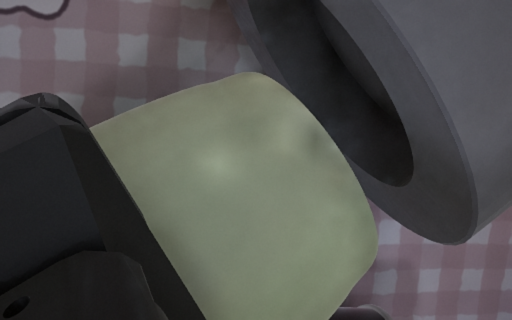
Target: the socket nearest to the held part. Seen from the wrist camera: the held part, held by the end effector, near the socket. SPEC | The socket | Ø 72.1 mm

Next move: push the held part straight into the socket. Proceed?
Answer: No. Swing the held part's tail end 3° down in the image and 7° away from the camera, pivoting on its leading end. Shift the held part 17 mm up in the image. Then guide it straight in.
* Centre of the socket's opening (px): [322, 79]
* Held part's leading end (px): [305, 168]
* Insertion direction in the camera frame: [0.80, -0.58, 0.12]
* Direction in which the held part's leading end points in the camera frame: [0.81, -0.53, 0.25]
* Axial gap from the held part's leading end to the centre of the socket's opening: 18 mm
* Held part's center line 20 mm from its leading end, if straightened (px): [245, 212]
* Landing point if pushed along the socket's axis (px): [359, 128]
